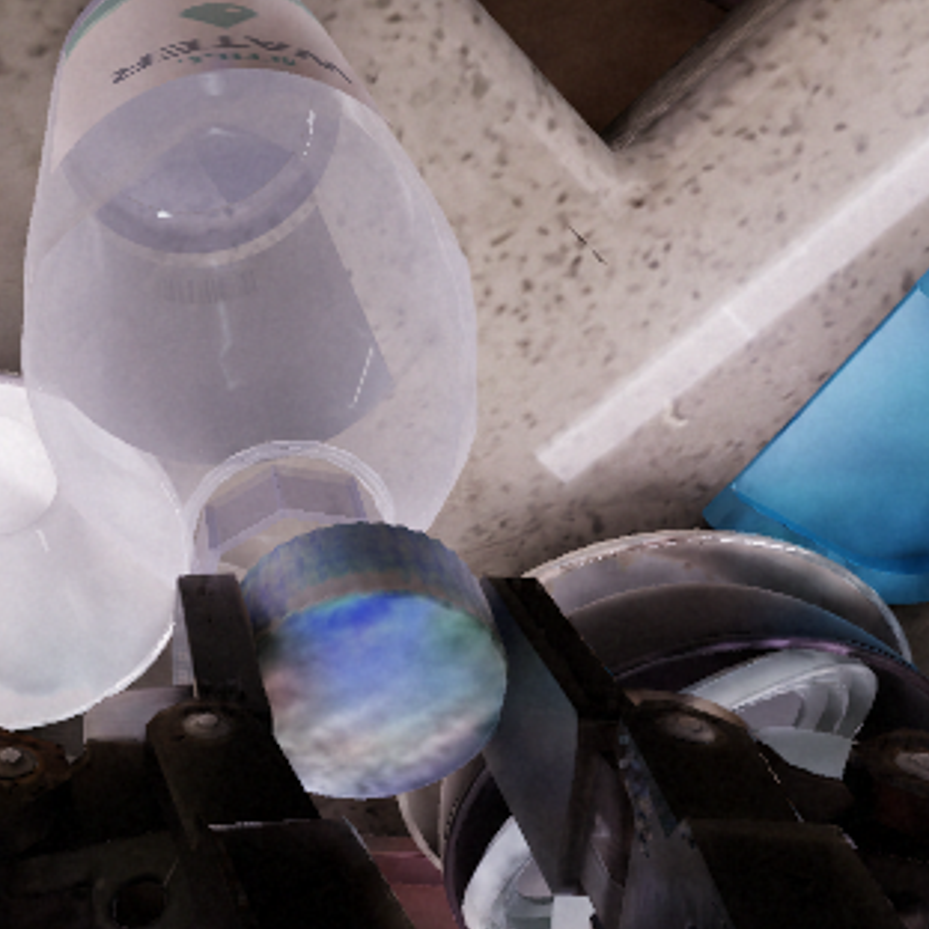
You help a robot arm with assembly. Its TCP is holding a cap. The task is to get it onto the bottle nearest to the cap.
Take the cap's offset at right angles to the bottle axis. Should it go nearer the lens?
Yes

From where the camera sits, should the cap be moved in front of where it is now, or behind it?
in front

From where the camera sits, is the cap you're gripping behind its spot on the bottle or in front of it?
Behind

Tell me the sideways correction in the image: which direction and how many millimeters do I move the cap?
Left, 5.4 mm

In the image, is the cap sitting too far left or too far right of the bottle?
Right
